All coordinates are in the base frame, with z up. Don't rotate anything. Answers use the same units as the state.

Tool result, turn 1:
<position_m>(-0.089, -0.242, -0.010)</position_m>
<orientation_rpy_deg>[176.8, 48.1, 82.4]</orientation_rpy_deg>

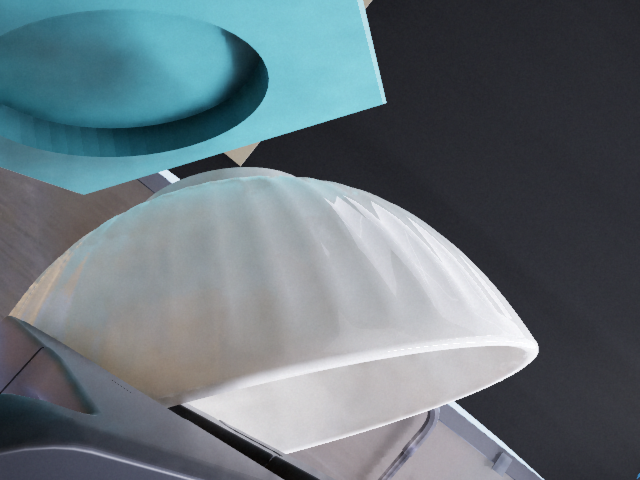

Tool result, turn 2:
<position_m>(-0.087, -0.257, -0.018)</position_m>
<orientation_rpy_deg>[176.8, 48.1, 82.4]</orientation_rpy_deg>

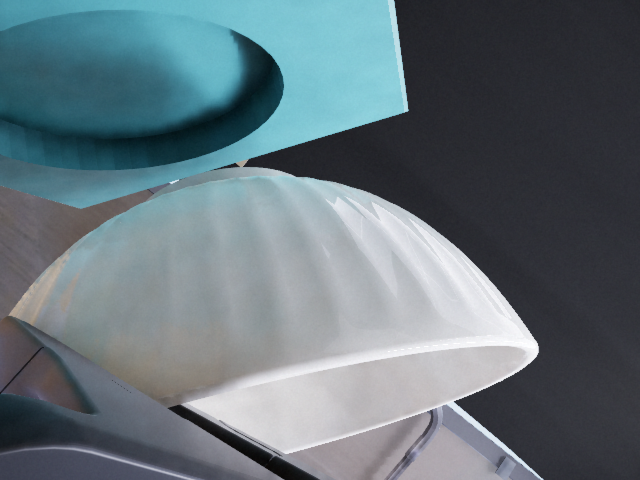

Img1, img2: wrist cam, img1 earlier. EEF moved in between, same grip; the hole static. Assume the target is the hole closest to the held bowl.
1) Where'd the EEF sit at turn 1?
(-0.089, -0.242, -0.010)
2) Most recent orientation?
[176.8, 48.1, 82.4]
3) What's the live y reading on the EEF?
-0.257 m
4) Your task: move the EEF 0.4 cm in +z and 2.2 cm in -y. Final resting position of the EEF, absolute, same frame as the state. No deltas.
(-0.087, -0.279, -0.014)
